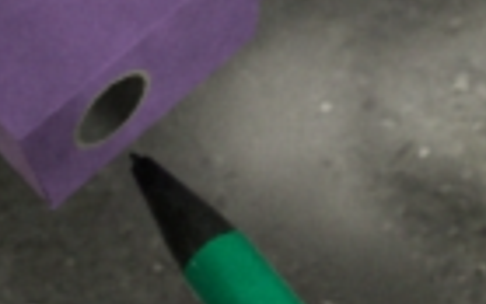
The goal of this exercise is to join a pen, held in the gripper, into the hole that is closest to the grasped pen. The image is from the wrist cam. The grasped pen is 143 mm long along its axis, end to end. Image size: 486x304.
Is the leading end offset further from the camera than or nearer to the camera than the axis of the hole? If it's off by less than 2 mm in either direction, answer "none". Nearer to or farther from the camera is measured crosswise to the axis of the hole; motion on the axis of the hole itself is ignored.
none
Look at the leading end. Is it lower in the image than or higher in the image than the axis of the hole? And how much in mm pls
Lower, 3 mm
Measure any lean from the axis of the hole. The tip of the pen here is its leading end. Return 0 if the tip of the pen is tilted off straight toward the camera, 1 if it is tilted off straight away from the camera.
1
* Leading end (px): (132, 154)
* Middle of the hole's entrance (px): (112, 109)
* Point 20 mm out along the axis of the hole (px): (197, 191)
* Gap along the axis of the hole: 8 mm
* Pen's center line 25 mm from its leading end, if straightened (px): (245, 263)
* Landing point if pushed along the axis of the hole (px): (99, 122)
